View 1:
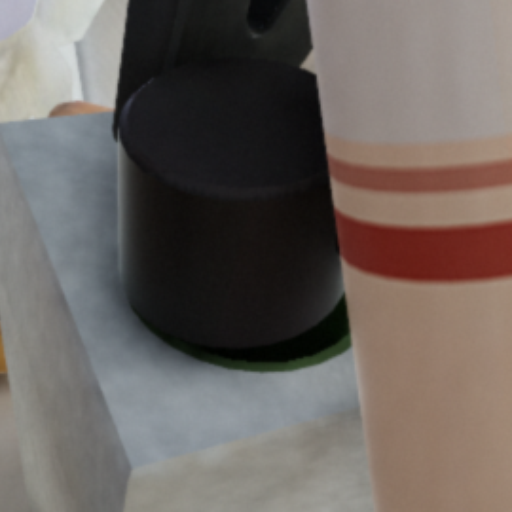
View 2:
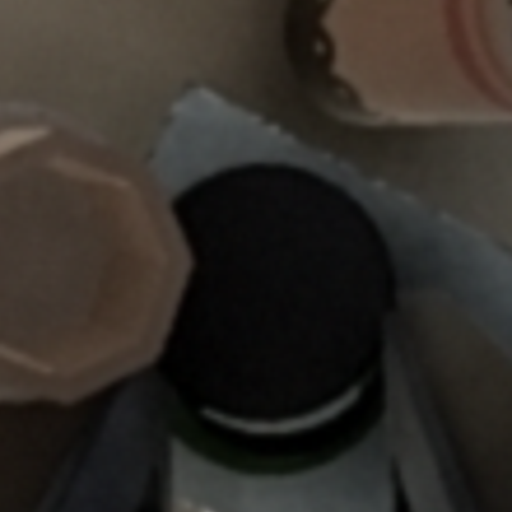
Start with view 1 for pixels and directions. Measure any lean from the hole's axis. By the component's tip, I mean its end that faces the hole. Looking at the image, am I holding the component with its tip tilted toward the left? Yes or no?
No

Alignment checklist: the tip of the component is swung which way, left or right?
right

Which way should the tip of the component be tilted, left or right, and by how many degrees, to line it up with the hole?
Left, 5 degrees

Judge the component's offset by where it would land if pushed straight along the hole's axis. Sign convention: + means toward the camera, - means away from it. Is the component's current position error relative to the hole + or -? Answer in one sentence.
The error is +.

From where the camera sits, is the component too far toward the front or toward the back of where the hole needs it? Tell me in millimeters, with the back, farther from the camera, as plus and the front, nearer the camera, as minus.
-1.6 mm

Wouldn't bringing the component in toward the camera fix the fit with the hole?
No

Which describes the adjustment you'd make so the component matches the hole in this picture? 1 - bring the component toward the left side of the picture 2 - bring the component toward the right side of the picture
2

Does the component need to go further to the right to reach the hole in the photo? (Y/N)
Y

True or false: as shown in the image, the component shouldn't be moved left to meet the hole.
True

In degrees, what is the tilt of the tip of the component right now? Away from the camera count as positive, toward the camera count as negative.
+3°

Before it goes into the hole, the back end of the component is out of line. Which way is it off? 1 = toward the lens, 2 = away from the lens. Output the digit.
1
